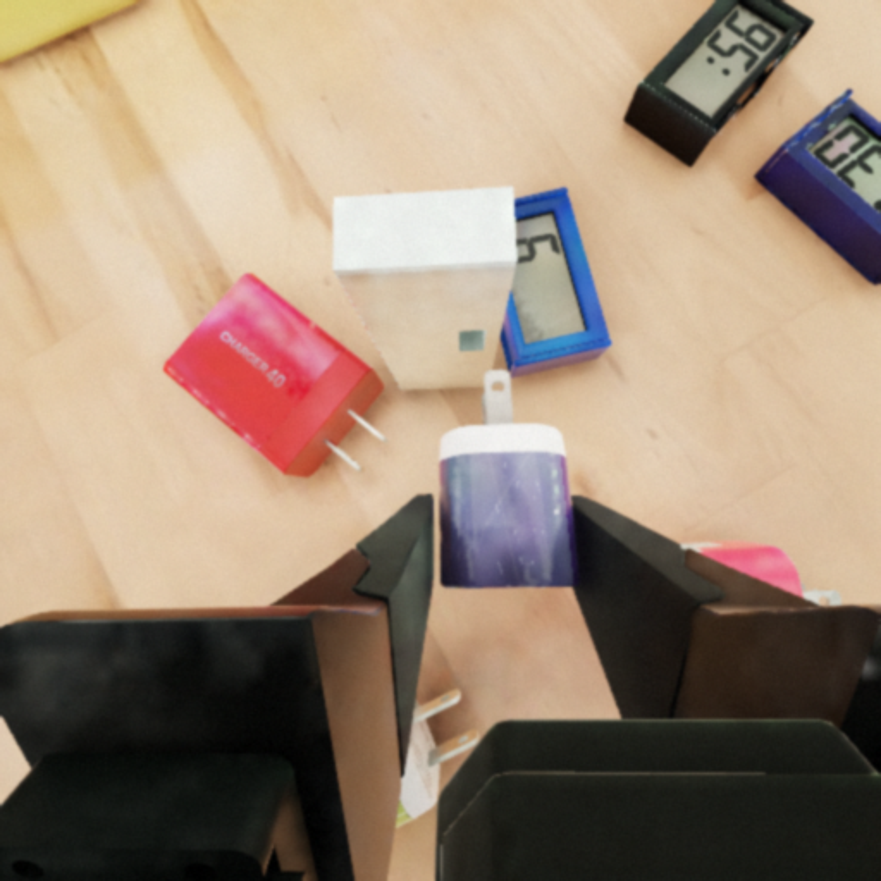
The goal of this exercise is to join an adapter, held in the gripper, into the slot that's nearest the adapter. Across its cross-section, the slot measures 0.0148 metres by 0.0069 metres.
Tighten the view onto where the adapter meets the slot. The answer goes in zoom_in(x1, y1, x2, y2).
zoom_in(330, 260, 680, 610)
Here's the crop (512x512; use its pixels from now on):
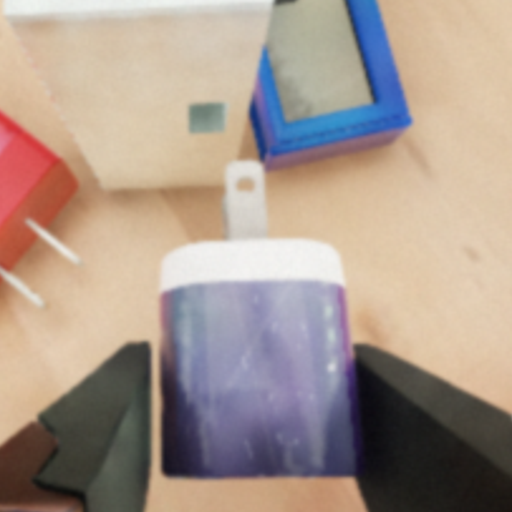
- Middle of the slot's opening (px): (207, 118)
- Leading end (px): (240, 177)
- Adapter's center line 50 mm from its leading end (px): (257, 469)
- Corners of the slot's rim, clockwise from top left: (188, 104), (229, 102), (224, 132), (188, 133)
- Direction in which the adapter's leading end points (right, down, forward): [-0.01, -0.95, 0.30]
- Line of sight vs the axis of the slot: 69 degrees
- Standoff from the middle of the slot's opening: 11 mm
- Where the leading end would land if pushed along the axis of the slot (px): (238, 120)
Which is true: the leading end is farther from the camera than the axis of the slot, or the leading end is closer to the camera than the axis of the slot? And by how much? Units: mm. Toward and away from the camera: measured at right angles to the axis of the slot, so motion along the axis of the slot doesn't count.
Farther, 2 mm
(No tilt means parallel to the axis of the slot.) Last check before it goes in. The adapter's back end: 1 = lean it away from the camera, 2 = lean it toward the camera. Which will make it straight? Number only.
1
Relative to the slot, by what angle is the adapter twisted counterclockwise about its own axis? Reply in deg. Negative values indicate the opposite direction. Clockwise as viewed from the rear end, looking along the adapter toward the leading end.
-1
